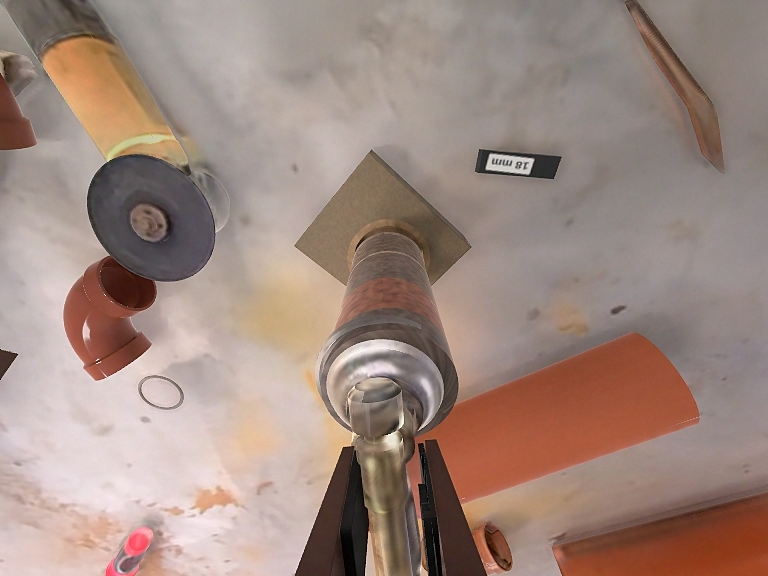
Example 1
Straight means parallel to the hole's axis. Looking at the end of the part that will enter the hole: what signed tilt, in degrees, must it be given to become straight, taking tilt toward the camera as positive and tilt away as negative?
2°
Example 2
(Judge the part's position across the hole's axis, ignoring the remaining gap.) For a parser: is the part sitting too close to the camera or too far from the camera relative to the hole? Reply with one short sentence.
It is too close to the camera.
